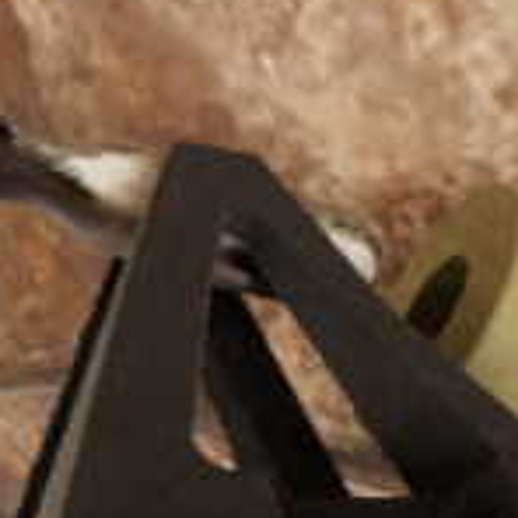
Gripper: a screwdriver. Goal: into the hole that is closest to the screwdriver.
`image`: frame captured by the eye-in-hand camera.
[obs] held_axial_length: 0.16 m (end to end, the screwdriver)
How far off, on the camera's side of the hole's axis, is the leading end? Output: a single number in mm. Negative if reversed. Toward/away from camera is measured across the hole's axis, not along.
-4.3
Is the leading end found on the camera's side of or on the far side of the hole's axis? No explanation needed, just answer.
far side
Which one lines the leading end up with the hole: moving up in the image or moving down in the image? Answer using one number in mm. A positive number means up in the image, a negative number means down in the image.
-0.1
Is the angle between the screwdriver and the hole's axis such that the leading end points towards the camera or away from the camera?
away
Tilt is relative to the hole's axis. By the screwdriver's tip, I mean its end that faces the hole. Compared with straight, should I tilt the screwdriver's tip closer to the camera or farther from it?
Closer to the camera.
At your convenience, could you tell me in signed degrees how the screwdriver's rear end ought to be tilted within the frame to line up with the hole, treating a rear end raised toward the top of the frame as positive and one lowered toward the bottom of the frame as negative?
+13°
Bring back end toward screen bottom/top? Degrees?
Toward screen top, 13°
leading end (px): [367, 269]
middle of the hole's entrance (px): [431, 306]
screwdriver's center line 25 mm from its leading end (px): [224, 228]
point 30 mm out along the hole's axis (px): [273, 215]
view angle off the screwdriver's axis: 67°
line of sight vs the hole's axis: 70°
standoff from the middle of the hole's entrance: 11.4 mm
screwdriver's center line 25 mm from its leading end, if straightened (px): [235, 192]
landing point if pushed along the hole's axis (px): [424, 301]
